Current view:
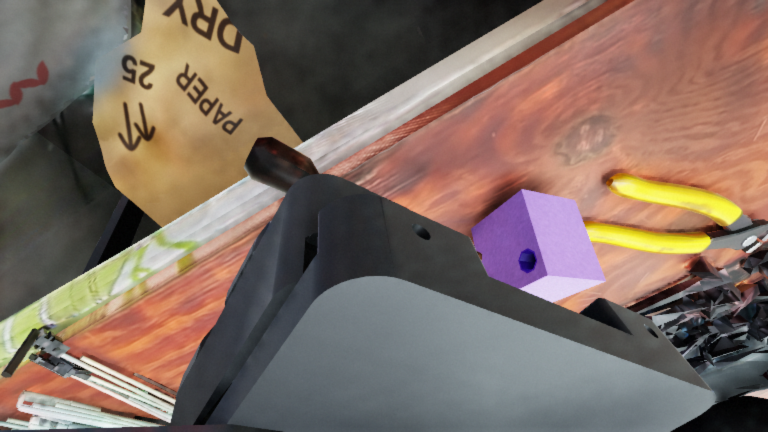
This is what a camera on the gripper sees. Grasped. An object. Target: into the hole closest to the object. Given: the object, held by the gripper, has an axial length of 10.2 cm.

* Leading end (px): (476, 260)
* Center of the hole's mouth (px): (527, 260)
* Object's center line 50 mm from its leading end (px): (377, 213)
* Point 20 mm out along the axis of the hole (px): (493, 256)
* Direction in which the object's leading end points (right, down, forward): [0.86, 0.41, 0.30]
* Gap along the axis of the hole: 28.4 mm
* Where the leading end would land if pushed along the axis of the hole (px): (526, 265)
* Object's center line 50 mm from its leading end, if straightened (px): (370, 248)
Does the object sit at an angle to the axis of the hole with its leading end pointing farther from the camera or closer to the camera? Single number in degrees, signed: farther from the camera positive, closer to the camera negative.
-3
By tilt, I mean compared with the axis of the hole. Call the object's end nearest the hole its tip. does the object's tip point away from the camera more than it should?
no
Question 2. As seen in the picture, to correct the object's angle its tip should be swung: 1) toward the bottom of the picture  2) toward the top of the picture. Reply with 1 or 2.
2
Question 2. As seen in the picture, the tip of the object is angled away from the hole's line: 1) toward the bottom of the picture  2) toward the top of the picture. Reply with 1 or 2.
1
